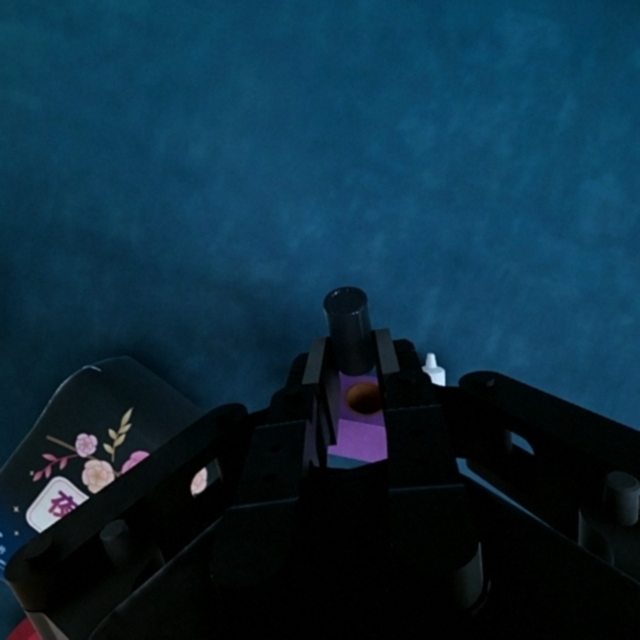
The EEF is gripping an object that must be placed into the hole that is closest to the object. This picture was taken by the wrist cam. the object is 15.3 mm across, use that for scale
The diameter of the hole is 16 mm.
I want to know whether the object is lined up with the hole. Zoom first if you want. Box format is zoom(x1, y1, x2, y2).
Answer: zoom(300, 260, 480, 440)
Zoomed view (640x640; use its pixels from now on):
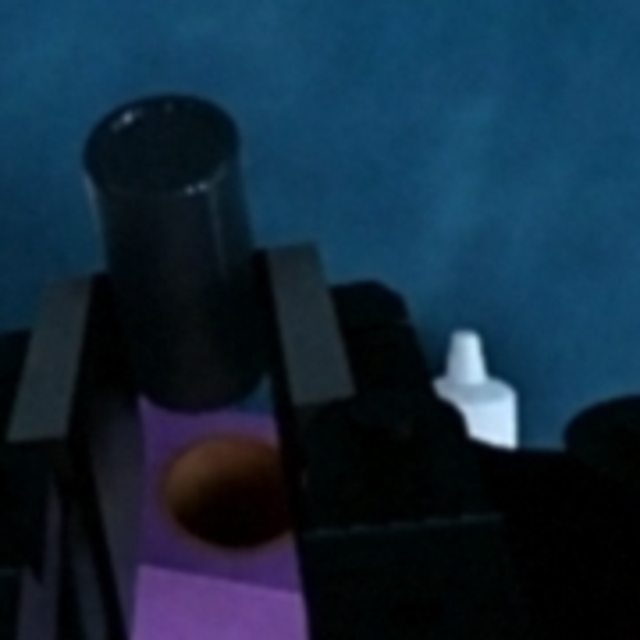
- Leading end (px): (199, 360)
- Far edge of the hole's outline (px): (235, 438)
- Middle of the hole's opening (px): (236, 491)
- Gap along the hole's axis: 19 mm
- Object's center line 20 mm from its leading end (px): (175, 228)

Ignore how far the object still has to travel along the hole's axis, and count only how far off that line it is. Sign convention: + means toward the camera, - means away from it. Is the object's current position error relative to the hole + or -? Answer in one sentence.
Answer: The error is -.

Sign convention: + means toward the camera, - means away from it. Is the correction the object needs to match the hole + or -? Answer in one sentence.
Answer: The correction is +.
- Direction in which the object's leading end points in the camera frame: [0.17, 0.72, 0.67]

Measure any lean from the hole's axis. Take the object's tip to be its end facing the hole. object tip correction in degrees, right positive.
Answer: -6

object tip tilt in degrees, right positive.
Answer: 6
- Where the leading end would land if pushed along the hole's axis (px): (200, 476)
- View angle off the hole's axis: 40°

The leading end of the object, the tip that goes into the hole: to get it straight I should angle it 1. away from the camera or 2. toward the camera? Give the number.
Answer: 2

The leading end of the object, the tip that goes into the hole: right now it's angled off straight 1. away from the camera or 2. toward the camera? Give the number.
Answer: 1
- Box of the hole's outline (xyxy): [165, 438, 306, 548]
